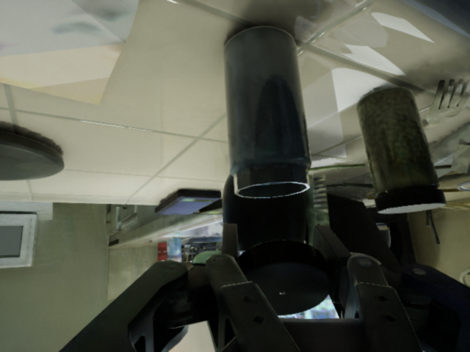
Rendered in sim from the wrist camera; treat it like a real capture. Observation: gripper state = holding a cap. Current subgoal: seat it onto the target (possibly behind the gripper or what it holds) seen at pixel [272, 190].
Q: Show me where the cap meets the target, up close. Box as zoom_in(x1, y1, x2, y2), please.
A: zoom_in(210, 150, 390, 330)
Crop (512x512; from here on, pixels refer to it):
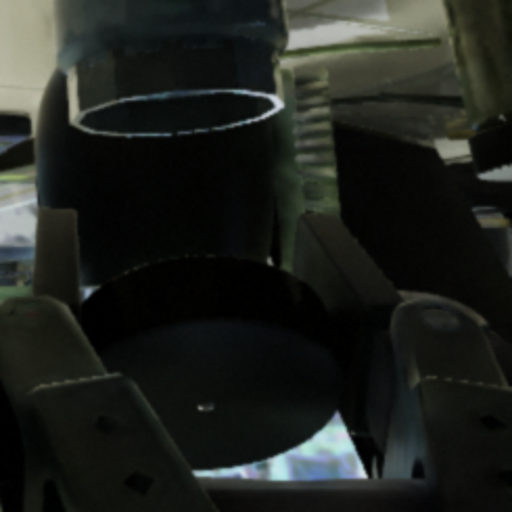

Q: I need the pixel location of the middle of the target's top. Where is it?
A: [176, 115]

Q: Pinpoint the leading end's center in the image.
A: [196, 338]

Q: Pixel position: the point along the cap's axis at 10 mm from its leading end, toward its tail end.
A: [203, 391]

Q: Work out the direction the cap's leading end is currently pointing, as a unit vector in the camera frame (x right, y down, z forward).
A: [0.00, -0.63, 0.78]

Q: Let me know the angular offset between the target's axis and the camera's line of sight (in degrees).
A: 79 degrees

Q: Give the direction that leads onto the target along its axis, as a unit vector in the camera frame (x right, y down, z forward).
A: [-0.06, -0.97, 0.25]

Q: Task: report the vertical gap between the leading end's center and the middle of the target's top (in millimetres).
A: 38.5 mm

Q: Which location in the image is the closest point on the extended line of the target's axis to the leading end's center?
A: [197, 338]

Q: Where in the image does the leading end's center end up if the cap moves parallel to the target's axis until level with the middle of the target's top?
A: [175, 116]

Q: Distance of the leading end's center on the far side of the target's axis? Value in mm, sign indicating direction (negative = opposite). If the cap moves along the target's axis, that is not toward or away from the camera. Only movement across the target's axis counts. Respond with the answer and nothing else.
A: +0.8

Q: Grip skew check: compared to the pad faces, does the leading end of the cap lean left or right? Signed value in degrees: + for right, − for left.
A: 0

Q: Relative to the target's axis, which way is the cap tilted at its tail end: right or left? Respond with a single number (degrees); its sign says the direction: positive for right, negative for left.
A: +2

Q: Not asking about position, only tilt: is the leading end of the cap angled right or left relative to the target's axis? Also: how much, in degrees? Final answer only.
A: left, 2 degrees

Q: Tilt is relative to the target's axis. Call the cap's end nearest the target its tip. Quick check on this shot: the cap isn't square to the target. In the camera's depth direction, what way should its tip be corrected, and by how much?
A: Toward the camera, 37°

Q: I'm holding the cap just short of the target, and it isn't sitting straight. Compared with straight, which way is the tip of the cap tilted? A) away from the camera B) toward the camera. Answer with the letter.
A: A
